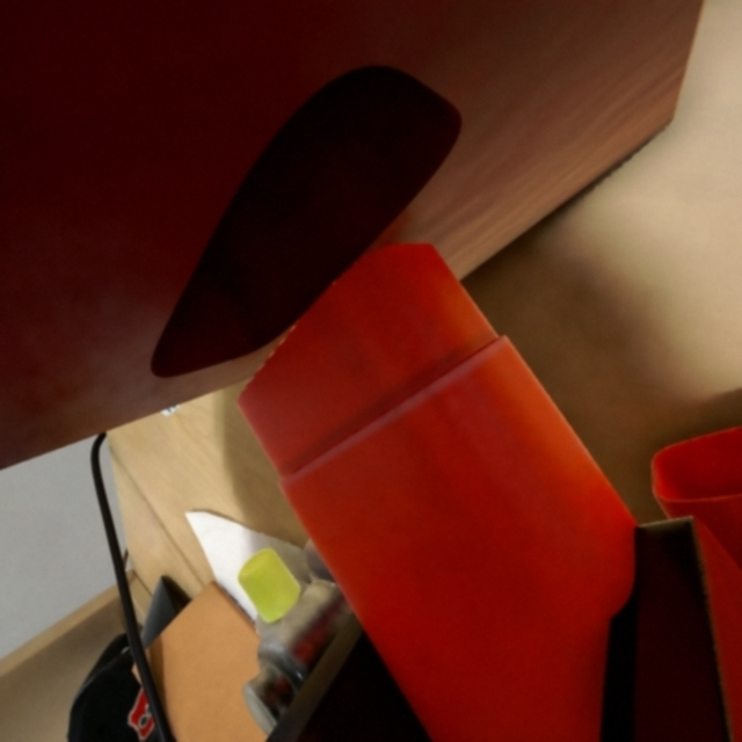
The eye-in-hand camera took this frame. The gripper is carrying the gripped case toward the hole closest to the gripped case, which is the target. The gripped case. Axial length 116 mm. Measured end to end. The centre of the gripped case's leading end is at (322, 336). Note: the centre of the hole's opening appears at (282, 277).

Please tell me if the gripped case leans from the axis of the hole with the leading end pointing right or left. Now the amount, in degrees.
left, 1.9°
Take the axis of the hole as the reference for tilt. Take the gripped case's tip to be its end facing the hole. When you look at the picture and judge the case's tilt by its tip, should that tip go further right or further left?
The tip should go further right.
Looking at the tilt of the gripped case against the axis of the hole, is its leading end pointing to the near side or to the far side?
far side
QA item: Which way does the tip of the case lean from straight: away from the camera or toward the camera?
The tip leans 3.1° away from the camera.
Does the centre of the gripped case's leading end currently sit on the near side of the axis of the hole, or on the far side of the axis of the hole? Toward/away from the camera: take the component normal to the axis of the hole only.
far side
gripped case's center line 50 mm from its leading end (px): (517, 640)
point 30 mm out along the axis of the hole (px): (431, 528)
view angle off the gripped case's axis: 74.6°
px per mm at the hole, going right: 9.5
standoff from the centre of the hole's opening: 0.0040 m
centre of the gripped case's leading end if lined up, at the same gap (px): (301, 309)
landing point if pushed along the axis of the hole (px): (309, 314)
